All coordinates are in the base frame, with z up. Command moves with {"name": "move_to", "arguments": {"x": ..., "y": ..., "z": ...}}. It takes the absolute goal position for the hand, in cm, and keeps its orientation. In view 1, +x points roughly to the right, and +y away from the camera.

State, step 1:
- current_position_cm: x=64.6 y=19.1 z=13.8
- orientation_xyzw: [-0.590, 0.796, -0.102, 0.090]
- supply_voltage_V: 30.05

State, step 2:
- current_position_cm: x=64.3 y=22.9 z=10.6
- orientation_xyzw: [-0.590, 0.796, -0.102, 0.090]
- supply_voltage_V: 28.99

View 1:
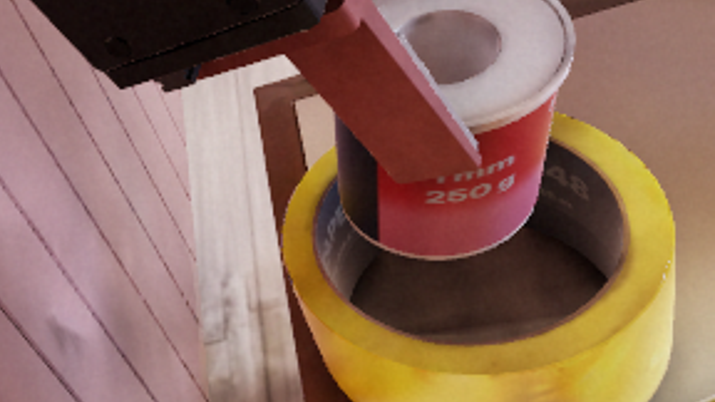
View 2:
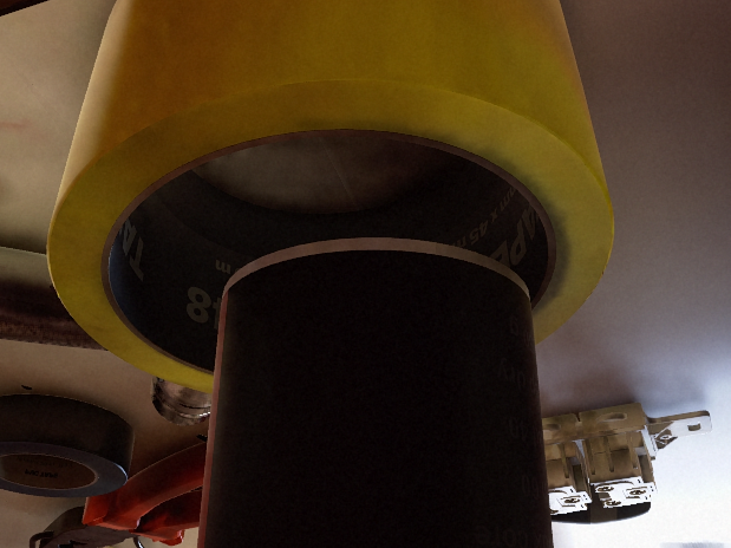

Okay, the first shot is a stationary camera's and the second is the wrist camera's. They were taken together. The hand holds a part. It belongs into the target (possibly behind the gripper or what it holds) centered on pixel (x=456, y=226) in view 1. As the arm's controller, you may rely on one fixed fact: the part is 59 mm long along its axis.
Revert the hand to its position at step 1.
{"name": "move_to", "arguments": {"x": 64.6, "y": 19.1, "z": 13.8}}

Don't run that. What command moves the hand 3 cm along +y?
{"name": "move_to", "arguments": {"x": 64.3, "y": 25.9, "z": 10.6}}

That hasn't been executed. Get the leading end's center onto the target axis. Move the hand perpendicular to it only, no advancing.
{"name": "move_to", "arguments": {"x": 64.6, "y": 21.9, "z": 10.6}}
